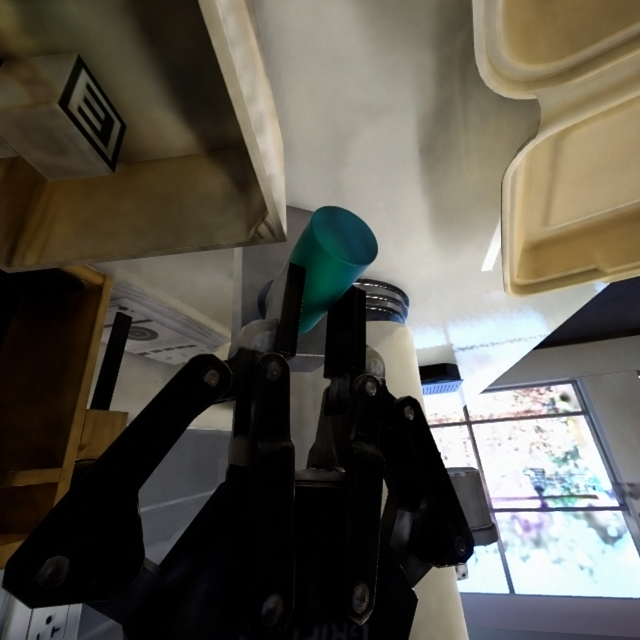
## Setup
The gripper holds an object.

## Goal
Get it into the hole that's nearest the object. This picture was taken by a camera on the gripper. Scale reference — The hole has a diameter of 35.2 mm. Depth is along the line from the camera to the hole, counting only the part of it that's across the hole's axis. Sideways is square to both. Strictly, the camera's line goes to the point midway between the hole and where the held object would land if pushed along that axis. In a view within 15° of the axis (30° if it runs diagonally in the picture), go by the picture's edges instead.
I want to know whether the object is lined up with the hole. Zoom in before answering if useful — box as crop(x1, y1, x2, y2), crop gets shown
crop(180, 220, 390, 430)
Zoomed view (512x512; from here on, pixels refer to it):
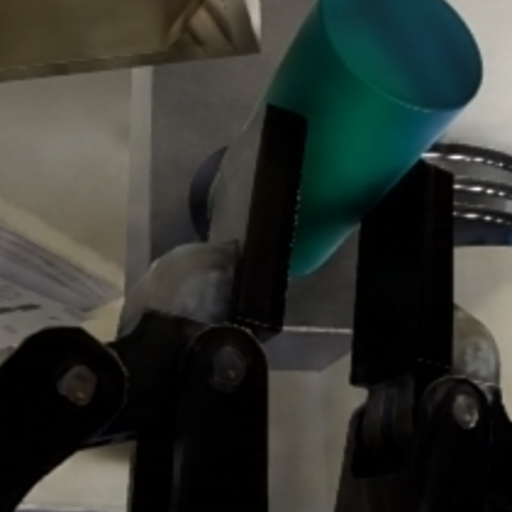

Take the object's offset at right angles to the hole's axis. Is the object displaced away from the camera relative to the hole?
No

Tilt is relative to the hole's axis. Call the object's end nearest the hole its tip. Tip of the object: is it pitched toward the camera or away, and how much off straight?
Toward, 6°

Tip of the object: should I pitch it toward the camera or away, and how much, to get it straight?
Away, 6°

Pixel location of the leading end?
(272, 217)

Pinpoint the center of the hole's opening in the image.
(265, 208)

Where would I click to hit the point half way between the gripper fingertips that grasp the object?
(337, 158)

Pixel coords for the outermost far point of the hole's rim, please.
(302, 158)

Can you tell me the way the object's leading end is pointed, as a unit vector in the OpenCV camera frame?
[-0.42, 0.46, 0.78]

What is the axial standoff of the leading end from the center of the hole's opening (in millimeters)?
8

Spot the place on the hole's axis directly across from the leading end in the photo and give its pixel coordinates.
(275, 193)

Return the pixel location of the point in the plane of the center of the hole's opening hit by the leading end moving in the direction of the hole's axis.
(262, 231)

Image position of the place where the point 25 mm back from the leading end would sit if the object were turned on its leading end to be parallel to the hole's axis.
(313, 162)
